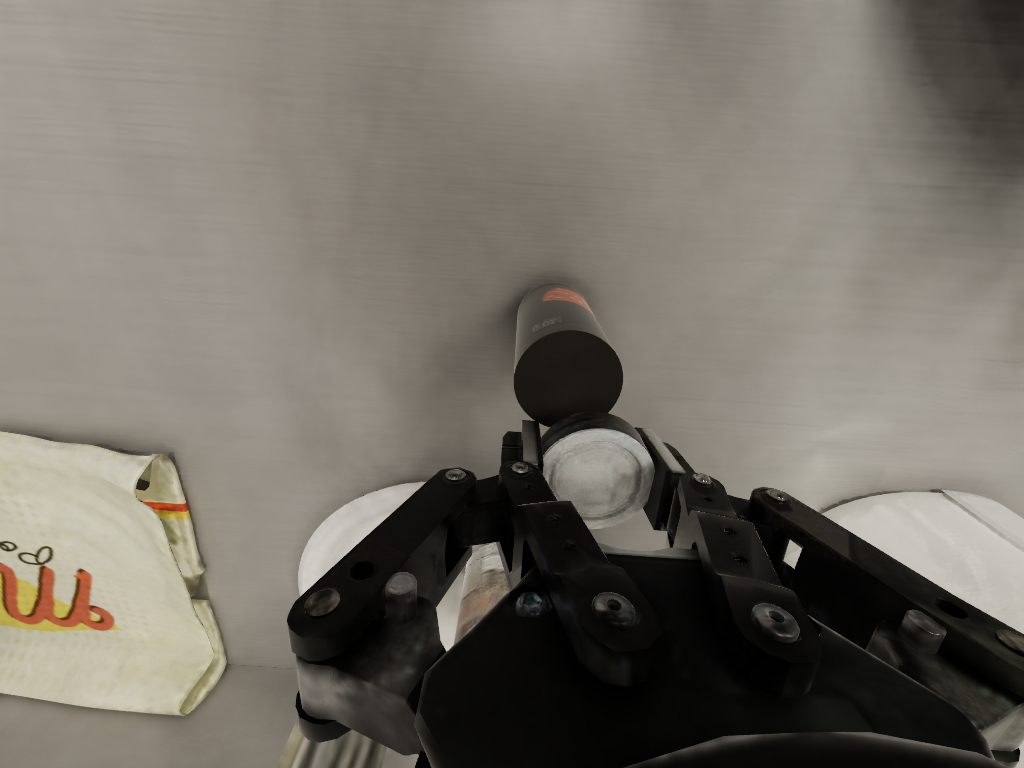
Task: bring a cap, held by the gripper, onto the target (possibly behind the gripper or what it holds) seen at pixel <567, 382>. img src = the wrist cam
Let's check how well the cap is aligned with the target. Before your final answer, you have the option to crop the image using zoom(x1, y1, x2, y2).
zoom(390, 250, 770, 630)
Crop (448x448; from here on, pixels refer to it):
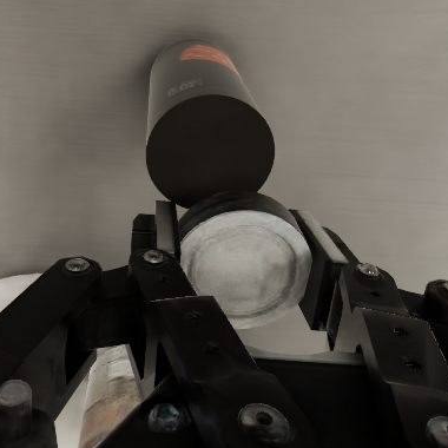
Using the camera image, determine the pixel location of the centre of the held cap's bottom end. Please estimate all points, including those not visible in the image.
(235,248)
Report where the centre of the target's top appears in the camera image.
(209,156)
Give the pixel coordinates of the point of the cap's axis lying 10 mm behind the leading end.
(240,268)
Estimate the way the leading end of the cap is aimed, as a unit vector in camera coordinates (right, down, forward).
[0.02, -0.39, 0.92]
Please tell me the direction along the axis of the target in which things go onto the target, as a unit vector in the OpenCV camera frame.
[0.03, -0.41, 0.91]
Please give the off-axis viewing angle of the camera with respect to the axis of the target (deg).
25.0 degrees
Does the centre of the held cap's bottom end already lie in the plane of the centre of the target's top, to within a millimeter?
No
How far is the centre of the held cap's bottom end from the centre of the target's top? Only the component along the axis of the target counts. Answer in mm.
13.0 mm
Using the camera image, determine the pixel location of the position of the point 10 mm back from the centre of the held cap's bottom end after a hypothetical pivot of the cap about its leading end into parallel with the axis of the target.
(239,268)
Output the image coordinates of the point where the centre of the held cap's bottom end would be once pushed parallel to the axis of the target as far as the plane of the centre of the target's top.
(229,226)
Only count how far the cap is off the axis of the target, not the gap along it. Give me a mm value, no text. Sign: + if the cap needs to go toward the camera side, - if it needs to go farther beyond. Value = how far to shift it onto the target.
26.5
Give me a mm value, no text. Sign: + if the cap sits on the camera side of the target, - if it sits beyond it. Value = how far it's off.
-26.5
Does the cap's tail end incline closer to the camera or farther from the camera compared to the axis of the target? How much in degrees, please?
Closer, 1.3 degrees
